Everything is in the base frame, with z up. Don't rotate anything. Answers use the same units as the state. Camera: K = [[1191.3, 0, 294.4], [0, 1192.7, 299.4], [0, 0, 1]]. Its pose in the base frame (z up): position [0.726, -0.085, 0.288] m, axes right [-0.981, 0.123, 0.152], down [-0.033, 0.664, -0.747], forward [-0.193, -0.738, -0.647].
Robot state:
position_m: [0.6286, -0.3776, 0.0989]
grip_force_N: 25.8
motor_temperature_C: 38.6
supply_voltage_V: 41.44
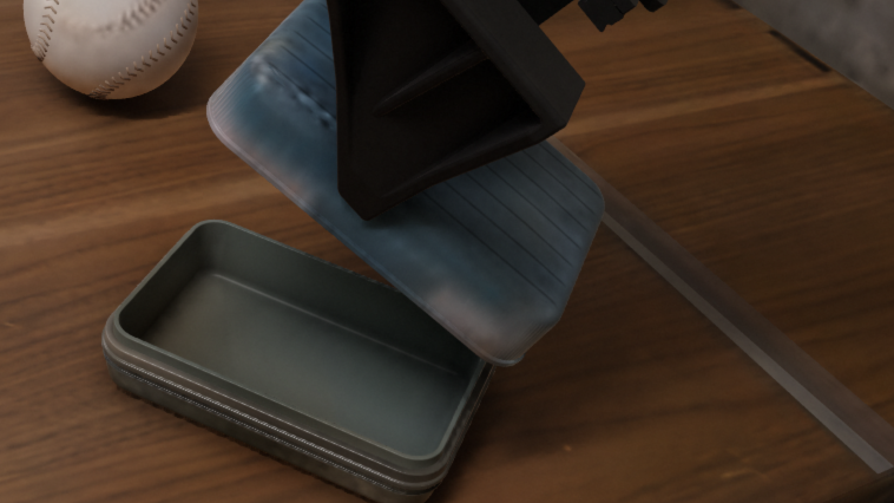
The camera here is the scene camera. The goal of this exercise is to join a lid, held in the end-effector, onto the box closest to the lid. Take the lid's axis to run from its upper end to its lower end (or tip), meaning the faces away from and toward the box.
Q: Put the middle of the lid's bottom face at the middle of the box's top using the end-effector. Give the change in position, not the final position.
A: [0.0203, 0.0058, -0.0569]
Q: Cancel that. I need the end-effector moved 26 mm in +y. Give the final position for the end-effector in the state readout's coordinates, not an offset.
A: [0.6286, -0.3516, 0.0989]
